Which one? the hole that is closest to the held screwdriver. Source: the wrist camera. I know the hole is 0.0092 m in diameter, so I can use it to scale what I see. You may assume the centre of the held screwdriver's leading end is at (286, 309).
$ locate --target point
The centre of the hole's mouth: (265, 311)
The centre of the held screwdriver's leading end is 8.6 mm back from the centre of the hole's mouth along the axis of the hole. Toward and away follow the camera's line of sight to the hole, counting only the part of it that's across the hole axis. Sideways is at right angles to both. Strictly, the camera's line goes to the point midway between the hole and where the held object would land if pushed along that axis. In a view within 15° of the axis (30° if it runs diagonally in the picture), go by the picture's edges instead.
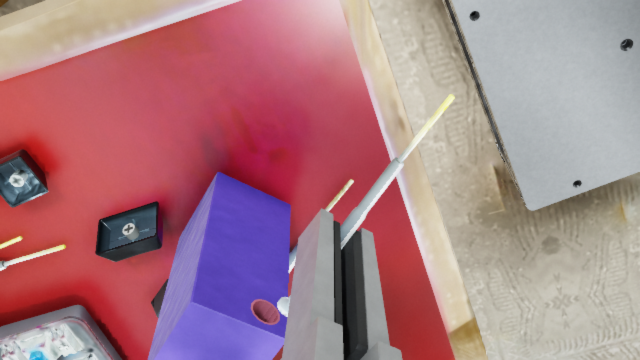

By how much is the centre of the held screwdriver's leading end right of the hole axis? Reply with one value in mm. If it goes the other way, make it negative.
4.9
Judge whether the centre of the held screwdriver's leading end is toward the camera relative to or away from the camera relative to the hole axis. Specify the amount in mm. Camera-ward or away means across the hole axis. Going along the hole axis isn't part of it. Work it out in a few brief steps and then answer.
Leading end at (286, 309), hole at (265, 311)
Gap along the axis ≈ 8.6 mm
Pushed straight in, it lands at (273, 327)
Its miss has a component of 7.5 px toward the camera
Scale that way ≈ 2.0 px/mm
Offset = 7.5 / 2.0 = 3.8 mm
Answer: toward, 3.8 mm
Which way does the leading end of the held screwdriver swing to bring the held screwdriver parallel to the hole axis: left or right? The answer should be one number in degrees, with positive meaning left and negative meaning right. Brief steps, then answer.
Leading end at (286, 309)
50 mm back along its center line: (374, 194)
If it were straight, that would be at (371, 193)
The difference has a component of 3.1 px right
At about 3.57 px/mm, that's 3.1 / 3.57 = 0.9 mm
Its rear end leans asin(0.9 / 50) = 1° that way, so its leading end points left
Answer: -1
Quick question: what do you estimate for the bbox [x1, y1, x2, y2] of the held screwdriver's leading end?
[276, 300, 295, 318]
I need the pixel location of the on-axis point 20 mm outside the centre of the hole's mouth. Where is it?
(295, 270)
